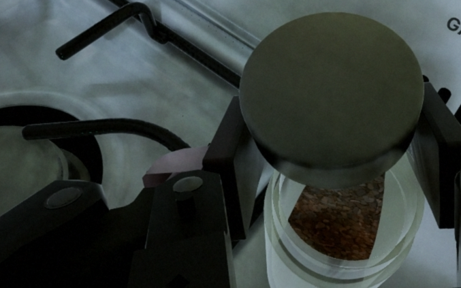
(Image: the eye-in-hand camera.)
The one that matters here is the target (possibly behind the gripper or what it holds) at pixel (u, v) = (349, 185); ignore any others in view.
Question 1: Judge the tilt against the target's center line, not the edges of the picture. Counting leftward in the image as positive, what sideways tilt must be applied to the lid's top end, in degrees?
-8°
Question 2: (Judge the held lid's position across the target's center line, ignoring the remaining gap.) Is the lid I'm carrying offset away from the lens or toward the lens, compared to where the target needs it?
It's offset away from the lens.
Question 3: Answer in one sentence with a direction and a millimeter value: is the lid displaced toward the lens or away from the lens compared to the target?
It is displaced 16.7 mm away from the lens.
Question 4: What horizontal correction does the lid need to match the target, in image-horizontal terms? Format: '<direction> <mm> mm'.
right 9.4 mm
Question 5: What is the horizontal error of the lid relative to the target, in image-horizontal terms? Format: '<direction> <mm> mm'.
left 9.4 mm
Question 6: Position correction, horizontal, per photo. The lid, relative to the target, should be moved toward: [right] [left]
Right
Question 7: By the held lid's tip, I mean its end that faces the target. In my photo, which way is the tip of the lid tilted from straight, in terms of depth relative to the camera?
Away from the camera
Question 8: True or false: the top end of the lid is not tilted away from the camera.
True
